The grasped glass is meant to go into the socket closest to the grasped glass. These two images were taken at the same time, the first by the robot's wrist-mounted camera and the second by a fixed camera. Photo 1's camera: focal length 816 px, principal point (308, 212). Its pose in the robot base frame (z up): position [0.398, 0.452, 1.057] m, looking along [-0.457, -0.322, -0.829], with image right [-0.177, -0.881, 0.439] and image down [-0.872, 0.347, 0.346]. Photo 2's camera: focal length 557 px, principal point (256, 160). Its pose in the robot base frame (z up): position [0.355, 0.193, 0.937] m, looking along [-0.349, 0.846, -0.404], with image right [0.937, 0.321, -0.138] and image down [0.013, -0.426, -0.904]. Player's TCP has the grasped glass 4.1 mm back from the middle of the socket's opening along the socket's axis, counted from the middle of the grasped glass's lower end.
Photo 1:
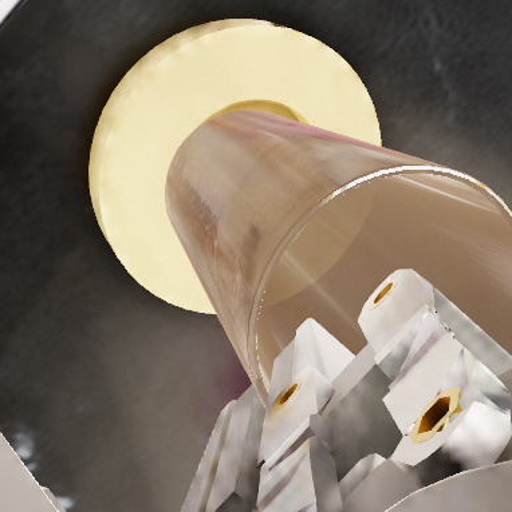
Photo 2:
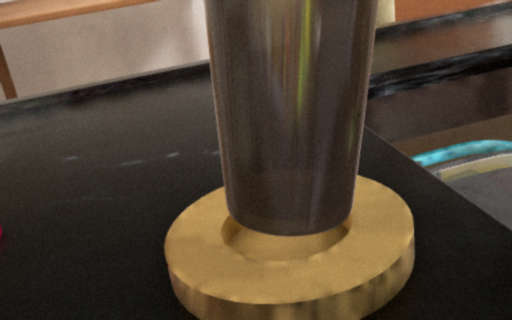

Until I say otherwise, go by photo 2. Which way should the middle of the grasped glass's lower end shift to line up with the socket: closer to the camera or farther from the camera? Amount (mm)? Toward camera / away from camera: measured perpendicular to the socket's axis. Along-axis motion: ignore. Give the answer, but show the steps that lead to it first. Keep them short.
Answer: Photo 2: leading end at (289, 207), socket at (285, 222)
Photo 1: leading end at (241, 187), socket at (251, 178)
Let g be the gap along the axis, d the offset away from photo 2's camera, and s the offset to the right in photo 2
s ≈ 2.1 mm
In photo 2 it looks 6.0 mm out along the axis: 0.86 g + 0.51 d = 6.0
In photo 1 it looks 4.2 mm across the axis (down is positive): 0.97 d - 0.25 s = 4.2
Solving: g = 4.1 mm, d = 4.9 mm
So: closer, 4.9 mm
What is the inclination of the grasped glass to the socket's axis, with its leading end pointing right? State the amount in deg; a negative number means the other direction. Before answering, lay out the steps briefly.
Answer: Leading end at (289, 207)
50 mm back along its center line: (290, 89)
If it were straight, that would be at (274, 91)
The difference has a component of 16.1 px right
At about 2.65 px/mm, that's 16.1 / 2.65 = 6.1 mm
Its tail end leans asin(6.1 / 50) = 7° that way, so its leading end points left
So: -7
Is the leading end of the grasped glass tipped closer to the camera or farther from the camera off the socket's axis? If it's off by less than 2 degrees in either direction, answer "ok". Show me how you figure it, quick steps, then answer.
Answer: Leading end at (289, 207)
50 mm back along its center line: (290, 89)
If it were straight, that would be at (274, 91)
The difference has a component of 0.8 px farther from the camera
At about 0.79 px/mm, that's 0.8 / 0.79 = 1.0 mm
Its tail end leans asin(1.0 / 50) = 1° that way, so its leading end points closer to the camera
So: ok
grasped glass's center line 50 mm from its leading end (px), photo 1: (295, 232)
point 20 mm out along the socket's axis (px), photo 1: (276, 198)
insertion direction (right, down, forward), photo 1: [-0.44, -0.35, 0.83]
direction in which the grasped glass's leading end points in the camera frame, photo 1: [-0.36, -0.27, 0.89]
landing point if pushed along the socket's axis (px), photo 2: (290, 215)
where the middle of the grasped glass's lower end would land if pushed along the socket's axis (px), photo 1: (236, 183)
